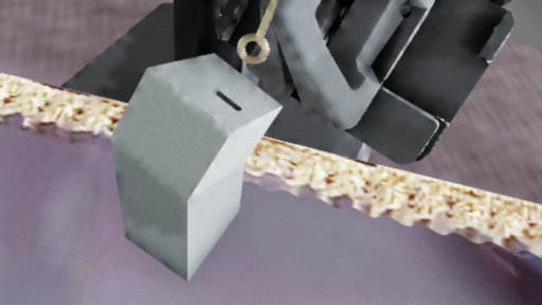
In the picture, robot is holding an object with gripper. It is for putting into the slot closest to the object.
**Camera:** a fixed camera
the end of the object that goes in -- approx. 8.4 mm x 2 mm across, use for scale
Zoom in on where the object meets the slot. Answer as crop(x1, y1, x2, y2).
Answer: crop(130, 0, 310, 180)
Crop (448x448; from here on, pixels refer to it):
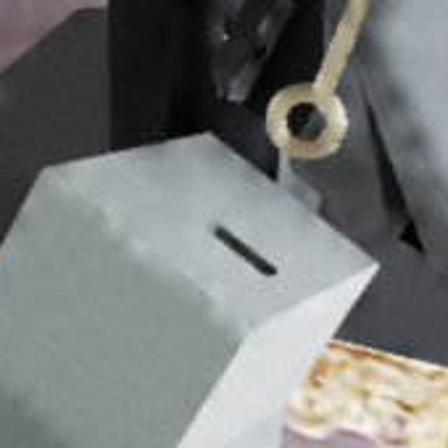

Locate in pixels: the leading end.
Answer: (290, 155)

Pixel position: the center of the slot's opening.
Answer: (240, 248)

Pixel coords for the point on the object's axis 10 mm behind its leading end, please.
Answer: (328, 73)

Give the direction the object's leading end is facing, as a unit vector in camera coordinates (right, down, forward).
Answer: [-0.42, 0.76, 0.50]

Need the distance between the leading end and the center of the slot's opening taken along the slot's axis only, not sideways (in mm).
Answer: 13.8

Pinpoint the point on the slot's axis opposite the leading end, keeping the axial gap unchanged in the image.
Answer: (302, 148)

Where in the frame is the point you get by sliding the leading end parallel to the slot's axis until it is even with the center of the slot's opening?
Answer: (226, 258)

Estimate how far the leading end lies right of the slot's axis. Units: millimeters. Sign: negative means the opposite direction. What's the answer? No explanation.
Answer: -0.7

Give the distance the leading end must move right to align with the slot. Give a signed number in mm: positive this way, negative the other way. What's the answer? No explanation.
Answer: +0.7

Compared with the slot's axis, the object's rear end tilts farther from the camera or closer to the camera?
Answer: closer

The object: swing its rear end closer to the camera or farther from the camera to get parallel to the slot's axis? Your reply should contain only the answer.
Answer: farther

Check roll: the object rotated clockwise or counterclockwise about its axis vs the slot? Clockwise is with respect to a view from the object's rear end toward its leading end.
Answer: counterclockwise

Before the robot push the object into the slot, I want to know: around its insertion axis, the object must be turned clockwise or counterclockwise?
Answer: Clockwise

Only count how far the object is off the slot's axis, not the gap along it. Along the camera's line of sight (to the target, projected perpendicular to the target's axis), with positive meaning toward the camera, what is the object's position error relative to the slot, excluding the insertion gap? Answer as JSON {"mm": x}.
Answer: {"mm": 4.4}

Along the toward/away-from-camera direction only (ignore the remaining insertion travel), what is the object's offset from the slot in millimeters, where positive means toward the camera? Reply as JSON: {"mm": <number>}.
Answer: {"mm": 4.4}

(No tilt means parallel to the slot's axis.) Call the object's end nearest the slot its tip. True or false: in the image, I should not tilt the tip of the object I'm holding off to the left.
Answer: False

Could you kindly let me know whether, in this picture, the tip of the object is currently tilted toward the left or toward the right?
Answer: The tip is tilted toward the right.
